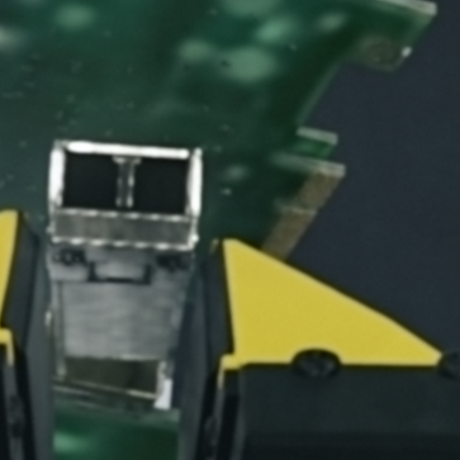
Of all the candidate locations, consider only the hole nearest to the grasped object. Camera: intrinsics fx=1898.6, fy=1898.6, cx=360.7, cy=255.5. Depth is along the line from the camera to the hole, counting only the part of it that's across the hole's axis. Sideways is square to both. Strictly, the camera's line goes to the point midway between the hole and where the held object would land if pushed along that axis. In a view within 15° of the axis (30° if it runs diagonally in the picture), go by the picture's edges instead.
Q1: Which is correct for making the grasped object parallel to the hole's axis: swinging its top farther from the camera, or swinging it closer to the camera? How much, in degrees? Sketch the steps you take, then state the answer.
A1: Lower end at [116, 345]
50 mm back along its center line: [123, 210]
If it were straight, that would be at [253, 119]
The difference has a component of 127.2 px closer to the camera
At about 8.24 px/mm, that's 127.2 / 8.24 = 15.4 mm
Its top leans asin(15.4 / 50) = 18° that way, so its lower end points farther from the camera
Answer: 18 deg farther
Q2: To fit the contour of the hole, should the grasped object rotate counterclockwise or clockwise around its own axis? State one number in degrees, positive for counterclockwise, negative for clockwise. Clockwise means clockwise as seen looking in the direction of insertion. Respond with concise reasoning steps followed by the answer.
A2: Across its lower end, its midline runs from [58, 342] to [173, 349]
Matched to the hole, that would run from [59, 339] to [173, 351]
So it's rolled about 3° counterclockwise
Answer: -3
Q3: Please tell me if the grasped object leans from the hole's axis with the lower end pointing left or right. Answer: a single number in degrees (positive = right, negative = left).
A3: 7
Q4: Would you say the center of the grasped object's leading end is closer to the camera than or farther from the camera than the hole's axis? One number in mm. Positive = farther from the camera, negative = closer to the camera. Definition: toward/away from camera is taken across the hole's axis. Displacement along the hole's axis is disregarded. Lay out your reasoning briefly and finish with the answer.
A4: Lower end at [116, 345], hole at [104, 350]
Gap along the axis ≈ 4.4 mm
Pushed straight in, it lands at [106, 362]
Its miss has a component of 8.8 px closer to the camera
Scale that way ≈ 7.1 px/mm
Offset = 8.8 / 7.1 = 1.2 mm
Answer: -1.2
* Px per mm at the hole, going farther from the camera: 7.1
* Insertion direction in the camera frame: [-0.37, 0.48, 0.79]
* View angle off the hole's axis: 31 deg
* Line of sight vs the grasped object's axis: 15 deg
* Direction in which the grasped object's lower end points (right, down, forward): [-0.14, 0.30, 0.94]
